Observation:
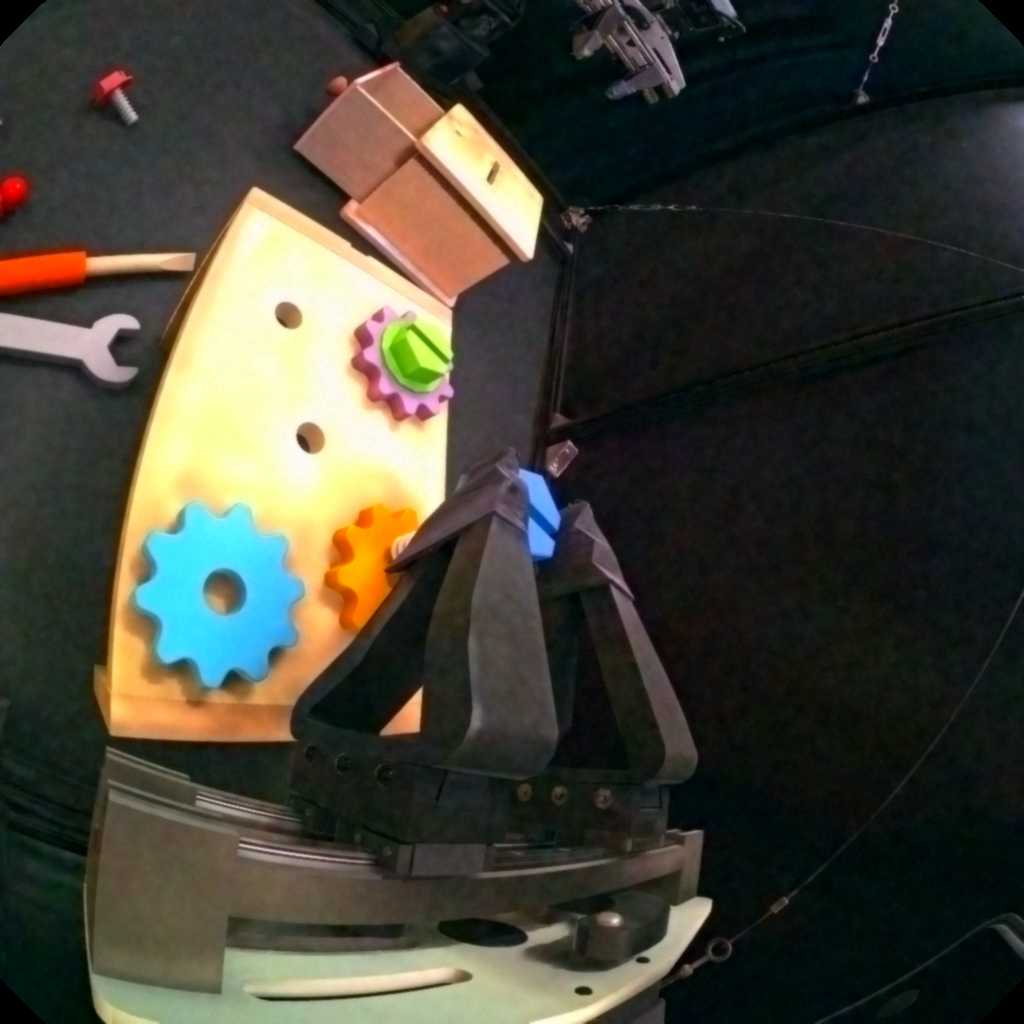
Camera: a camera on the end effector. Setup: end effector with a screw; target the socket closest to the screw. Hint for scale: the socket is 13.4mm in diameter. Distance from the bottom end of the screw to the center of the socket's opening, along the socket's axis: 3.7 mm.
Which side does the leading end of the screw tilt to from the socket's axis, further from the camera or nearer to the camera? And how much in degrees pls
3° further
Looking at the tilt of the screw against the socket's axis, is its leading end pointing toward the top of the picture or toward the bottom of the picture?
Down
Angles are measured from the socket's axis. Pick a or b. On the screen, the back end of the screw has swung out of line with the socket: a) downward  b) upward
b
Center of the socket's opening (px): [400, 575]
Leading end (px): [401, 551]
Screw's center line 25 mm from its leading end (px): [447, 536]
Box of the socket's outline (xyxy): [386, 557, 414, 594]
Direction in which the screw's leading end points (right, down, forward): [-0.75, 0.25, 0.61]
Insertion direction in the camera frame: [-0.79, 0.21, 0.58]
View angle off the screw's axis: 38°
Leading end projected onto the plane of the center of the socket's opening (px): [395, 553]
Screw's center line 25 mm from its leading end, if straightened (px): [451, 539]
